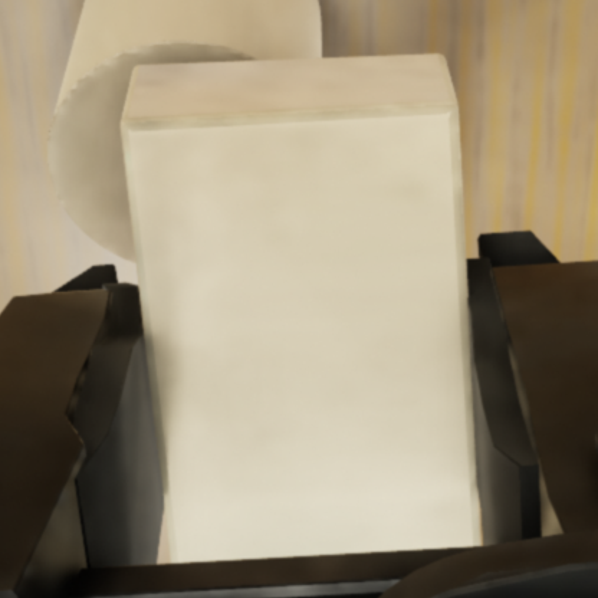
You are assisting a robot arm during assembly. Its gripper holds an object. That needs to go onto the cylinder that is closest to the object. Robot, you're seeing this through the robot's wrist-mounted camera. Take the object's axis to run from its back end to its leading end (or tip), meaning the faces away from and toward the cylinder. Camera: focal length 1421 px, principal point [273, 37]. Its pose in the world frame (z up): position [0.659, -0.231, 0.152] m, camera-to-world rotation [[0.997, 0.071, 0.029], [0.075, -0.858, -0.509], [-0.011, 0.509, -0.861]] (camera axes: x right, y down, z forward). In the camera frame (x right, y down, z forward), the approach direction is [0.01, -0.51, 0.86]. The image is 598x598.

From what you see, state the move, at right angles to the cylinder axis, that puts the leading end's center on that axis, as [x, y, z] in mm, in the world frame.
[-14.4, 12.4, 0.0]

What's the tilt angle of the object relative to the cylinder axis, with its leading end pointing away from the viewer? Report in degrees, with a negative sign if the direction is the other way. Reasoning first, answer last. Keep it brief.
Leading end at [312, 333]
10 mm back along its center line: [312, 386]
If it were straight, that would be at [313, 404]
The difference has a component of 15.7 px toward the viewer
At about 7.58 px/mm, that's 15.7 / 7.58 = 2.1 mm
Its back end leans asin(2.1 / 10) = 12° that way, so its leading end points away from the viewer
Answer: 12

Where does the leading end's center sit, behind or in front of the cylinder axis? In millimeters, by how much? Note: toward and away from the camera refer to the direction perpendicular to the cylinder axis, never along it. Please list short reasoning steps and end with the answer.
Leading end at [312, 333], cylinder at [184, 164]
Gap along the axis ≈ 10.9 mm
Pushed straight on, it lands at [311, 264]
Its miss has a component of 95.5 px away from the viewer
Scale that way ≈ 7.42 px/mm
Offset = 95.5 / 7.42 = 12.9 mm
Answer: Behind, 12.9 mm

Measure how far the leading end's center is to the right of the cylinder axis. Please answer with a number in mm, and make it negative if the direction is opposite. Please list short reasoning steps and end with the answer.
Leading end at [312, 333], cylinder at [184, 164]
Gap along the axis ≈ 10.9 mm
Pushed straight on, it lands at [311, 264]
Its miss has a component of 130.1 px to the right
Scale that way ≈ 9.32 px/mm
Offset = 130.1 / 9.32 = 14.0 mm
Answer: 14.0

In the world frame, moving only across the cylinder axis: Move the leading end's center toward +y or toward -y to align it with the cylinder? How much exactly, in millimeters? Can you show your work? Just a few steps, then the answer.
Move to the right ≈ -14.0 mm, along [1.00, 0.03, 0.00]
Move away from the viewer ≈ -12.9 mm, along [0.03, -1.00, 0.00]
y: -14.0 × 0.03 + -12.9 × -1.0 = 12.5 mm
Answer: +y, 12.5 mm

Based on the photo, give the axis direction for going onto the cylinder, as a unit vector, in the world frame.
[0.00, 0.00, -1.00]

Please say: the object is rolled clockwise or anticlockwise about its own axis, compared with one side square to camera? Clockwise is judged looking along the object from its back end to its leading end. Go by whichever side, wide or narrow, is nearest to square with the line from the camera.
Anticlockwise

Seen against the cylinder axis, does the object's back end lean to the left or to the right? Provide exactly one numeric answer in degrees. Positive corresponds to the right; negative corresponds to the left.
-1

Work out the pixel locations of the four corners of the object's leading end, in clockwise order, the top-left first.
[132, 66], [446, 44], [471, 571], [196, 585]

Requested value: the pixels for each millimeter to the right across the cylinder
9.5

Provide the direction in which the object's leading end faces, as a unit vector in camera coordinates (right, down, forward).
[0.03, -0.32, 0.95]
